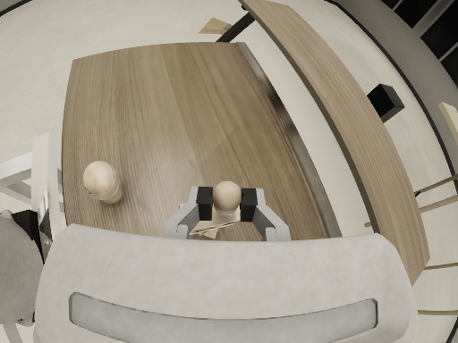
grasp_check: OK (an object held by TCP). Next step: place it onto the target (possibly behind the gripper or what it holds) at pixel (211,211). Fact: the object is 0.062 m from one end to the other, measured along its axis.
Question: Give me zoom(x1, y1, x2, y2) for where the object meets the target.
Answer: zoom(130, 140, 290, 300)
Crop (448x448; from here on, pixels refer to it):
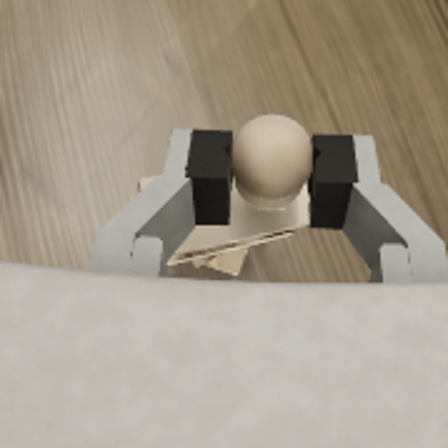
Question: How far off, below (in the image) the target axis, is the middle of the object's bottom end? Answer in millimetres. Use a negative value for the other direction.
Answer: -6
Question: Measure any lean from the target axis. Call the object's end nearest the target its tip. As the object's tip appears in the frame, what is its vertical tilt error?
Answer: Tip tilted up
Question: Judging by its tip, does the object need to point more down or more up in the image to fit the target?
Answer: down
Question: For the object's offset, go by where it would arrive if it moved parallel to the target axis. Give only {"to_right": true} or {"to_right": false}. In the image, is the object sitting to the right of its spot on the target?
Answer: {"to_right": true}
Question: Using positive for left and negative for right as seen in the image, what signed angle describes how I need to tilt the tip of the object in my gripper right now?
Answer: 9°
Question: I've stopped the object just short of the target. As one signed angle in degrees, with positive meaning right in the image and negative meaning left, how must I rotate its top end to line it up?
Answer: 9°
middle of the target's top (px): [228, 201]
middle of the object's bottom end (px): [268, 175]
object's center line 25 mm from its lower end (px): [275, 169]
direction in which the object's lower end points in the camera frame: [-0.09, 0.22, 0.97]
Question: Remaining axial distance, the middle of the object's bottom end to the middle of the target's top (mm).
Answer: Unclear from nearly end-on: roughly 10 to 32 mm. A side view would help.
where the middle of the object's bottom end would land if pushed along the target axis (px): [256, 186]
